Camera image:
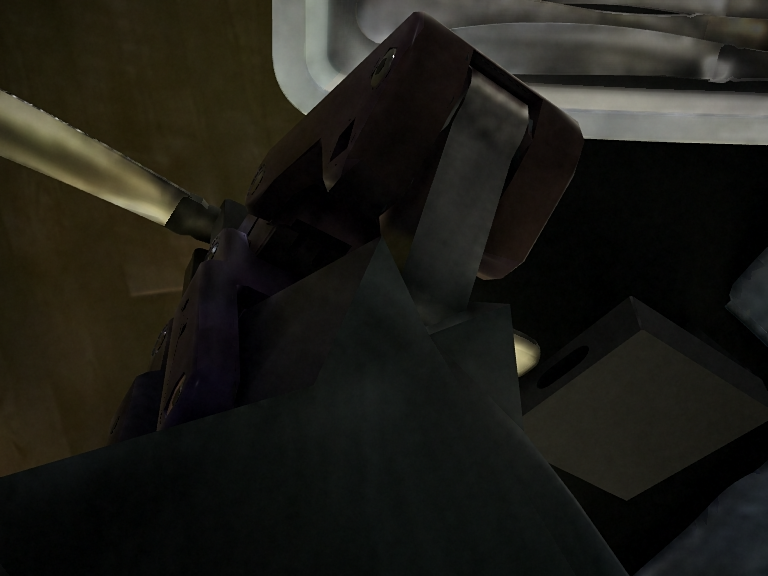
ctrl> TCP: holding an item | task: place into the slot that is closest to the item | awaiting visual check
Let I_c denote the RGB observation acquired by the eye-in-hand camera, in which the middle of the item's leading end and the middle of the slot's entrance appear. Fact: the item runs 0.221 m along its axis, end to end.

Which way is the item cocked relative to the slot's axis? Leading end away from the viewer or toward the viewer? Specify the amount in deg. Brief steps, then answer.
If it were straight, the item would be seen about 55° from end-on
It's seen about 50° from end-on
Its back end leans 55 - 50 = 5° toward the viewer, so its leading end points away from the viewer
Final answer: Away, 5°

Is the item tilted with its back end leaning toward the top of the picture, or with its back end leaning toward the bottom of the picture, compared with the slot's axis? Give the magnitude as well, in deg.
Down, 3°

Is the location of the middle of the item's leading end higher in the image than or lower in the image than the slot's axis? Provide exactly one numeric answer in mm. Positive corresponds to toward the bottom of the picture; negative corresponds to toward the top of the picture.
+4.7

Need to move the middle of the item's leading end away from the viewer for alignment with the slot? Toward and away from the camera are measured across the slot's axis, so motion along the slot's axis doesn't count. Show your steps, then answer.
Leading end at (530,367), slot at (562,367)
Gap along the axis ≈ 2.8 mm
Pushed straight in, it lands at (537,371)
Its miss has a component of 19.7 px away from the viewer
Scale that way ≈ 1.98 px/mm
Offset = 19.7 / 1.98 = 9.9 mm
Final answer: No

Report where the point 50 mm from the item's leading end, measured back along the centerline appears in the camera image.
(404,310)

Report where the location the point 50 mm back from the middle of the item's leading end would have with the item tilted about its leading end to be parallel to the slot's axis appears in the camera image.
(402,297)
